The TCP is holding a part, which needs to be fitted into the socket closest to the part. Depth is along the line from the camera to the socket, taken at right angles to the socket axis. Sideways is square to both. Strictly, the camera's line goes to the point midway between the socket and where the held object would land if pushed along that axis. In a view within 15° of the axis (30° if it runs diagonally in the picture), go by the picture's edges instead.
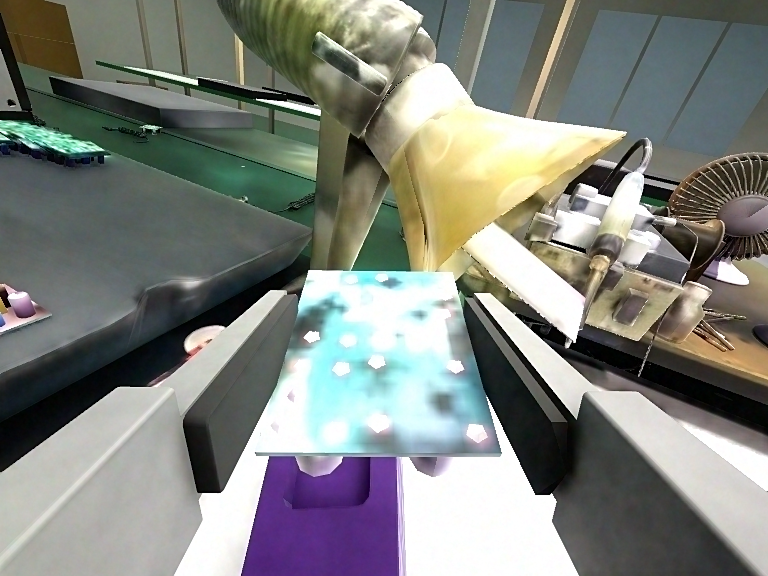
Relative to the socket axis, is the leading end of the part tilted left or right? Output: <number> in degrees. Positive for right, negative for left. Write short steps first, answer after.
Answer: Leading end at (378, 381)
10 mm back along its center line: (378, 357)
If it were straight, that would be at (372, 360)
The difference has a component of 7.3 px right
At about 4.11 px/mm, that's 7.3 / 4.11 = 1.8 mm
Its tail end leans asin(1.8 / 10) = 10° that way, so its leading end points left
Answer: -10
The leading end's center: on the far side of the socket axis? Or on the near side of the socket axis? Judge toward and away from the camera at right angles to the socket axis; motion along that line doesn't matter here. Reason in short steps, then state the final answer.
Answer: Leading end at (378, 381), socket at (331, 443)
Gap along the axis ≈ 72.2 mm
Pushed straight in, it lands at (403, 469)
Its miss has a component of 61.2 px to the near side
Scale that way ≈ 2.33 px/mm
Offset = 61.2 / 2.33 = 26.3 mm
Answer: Near side
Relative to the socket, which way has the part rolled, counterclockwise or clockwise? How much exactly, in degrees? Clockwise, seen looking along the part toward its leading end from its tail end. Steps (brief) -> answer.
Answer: Across its leading end, its midline runs from (312, 380) to (444, 382)
Matched to the socket, that would run from (312, 380) to (444, 382)
So it's rolled about 0°
Answer: 0°
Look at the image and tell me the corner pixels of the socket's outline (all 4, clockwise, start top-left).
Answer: (302, 395), (372, 390), (369, 506), (280, 509)
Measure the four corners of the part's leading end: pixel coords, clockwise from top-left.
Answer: (326, 317), (434, 319), (459, 481), (291, 478)
